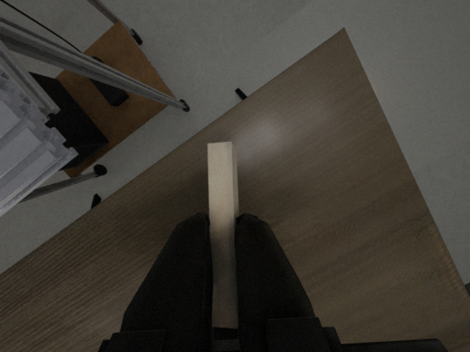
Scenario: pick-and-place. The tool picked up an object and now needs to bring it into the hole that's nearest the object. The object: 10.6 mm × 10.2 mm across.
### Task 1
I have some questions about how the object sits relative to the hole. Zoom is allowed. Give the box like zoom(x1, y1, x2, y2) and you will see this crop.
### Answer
zoom(130, 162, 320, 352)
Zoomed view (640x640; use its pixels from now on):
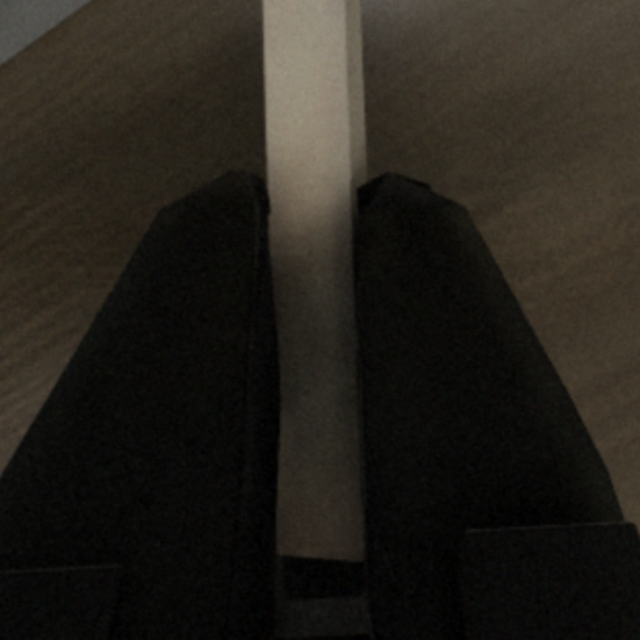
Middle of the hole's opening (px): (318, 547)
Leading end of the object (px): (330, 527)
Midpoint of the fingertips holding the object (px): (316, 225)
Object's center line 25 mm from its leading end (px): (323, 305)
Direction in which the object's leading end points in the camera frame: [0.04, 1.00, -0.09]
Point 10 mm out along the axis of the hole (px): (312, 482)
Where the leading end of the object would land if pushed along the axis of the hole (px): (334, 568)
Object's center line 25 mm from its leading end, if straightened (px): (316, 343)

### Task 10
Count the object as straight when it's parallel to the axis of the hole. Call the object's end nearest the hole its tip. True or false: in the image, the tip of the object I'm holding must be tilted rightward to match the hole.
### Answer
True

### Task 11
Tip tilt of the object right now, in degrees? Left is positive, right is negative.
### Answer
+3°

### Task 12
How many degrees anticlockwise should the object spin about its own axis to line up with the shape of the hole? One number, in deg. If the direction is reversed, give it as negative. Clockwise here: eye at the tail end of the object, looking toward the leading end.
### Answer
+10

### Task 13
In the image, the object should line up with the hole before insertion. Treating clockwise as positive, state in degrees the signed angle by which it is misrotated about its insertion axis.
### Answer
+10°

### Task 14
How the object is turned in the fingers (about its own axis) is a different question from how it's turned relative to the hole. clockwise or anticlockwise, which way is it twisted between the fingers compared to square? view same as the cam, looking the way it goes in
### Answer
clockwise

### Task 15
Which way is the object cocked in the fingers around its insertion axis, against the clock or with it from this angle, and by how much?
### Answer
With the clock, 12°

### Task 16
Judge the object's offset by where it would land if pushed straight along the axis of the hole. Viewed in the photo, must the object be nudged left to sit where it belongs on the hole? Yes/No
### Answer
Yes

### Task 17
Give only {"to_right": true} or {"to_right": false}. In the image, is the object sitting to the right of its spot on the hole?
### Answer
{"to_right": true}

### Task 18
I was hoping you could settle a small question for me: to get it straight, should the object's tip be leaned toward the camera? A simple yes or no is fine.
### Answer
No

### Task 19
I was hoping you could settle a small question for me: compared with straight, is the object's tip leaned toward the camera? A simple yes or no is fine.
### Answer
Yes

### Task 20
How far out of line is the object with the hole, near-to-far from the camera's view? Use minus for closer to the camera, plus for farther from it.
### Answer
-3 mm

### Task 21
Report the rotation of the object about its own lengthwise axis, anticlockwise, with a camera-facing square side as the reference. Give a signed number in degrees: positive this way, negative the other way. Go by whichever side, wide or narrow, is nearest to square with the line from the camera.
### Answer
-14
